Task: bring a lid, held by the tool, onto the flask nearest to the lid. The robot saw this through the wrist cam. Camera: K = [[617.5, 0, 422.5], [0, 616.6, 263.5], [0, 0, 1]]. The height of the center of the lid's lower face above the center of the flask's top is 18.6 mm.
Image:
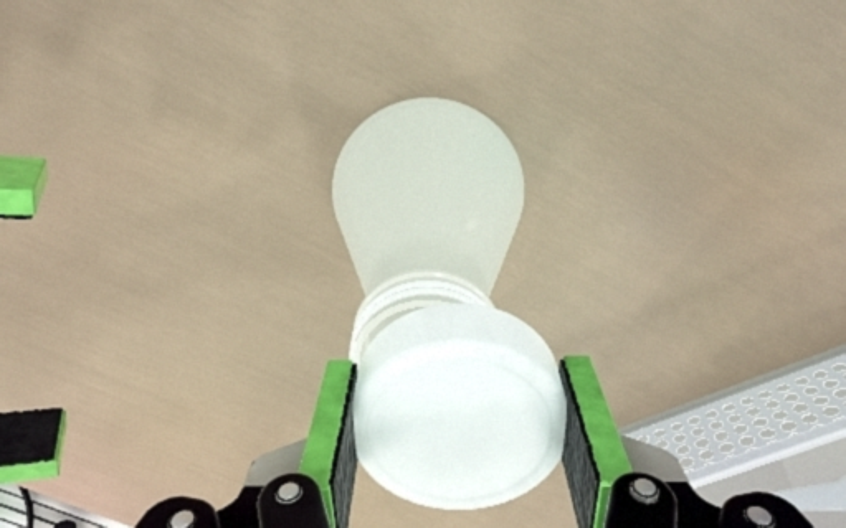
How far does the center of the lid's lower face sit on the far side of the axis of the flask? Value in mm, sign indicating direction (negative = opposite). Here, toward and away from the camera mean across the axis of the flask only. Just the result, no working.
-6.1
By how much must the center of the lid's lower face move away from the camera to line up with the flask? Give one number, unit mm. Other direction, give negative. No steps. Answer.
6.1
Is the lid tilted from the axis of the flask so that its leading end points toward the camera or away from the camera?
toward
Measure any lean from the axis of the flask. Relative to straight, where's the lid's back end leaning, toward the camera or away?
It's leaning away from the camera.
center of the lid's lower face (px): x=456, y=386
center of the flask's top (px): x=427, y=366
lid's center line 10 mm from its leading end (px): x=458, y=411
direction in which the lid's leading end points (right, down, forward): [0.02, -0.46, 0.89]
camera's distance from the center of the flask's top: 18.9 cm
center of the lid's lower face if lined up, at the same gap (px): x=427, y=405
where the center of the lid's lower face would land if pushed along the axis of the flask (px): x=454, y=348
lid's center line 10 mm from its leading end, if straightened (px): x=458, y=410
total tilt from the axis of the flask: 1.9°
